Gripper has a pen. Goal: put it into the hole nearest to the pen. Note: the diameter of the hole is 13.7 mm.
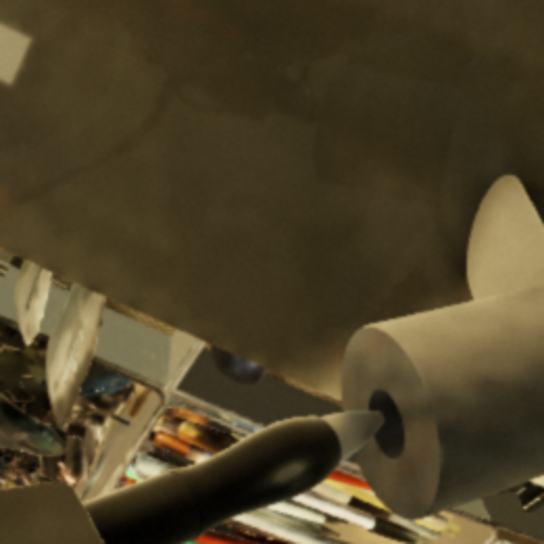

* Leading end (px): [380, 417]
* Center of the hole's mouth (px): [386, 424]
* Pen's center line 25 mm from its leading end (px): [285, 459]
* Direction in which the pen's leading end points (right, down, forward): [0.76, -0.18, 0.63]
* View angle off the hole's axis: 64 degrees
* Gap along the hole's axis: 0.6 mm
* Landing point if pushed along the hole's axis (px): [383, 416]
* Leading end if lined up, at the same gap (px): [383, 425]
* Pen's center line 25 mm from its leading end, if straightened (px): [258, 449]

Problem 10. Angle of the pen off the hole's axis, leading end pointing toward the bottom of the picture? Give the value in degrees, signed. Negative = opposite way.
-7

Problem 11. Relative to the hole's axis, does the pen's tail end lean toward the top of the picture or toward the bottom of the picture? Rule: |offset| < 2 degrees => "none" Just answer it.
Down

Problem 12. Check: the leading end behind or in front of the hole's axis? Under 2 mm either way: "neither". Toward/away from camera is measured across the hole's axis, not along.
neither

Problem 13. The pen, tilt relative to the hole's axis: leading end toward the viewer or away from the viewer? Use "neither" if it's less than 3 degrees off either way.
Away

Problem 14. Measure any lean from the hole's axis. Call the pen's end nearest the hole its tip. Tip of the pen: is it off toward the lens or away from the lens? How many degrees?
Away from the lens, 19°
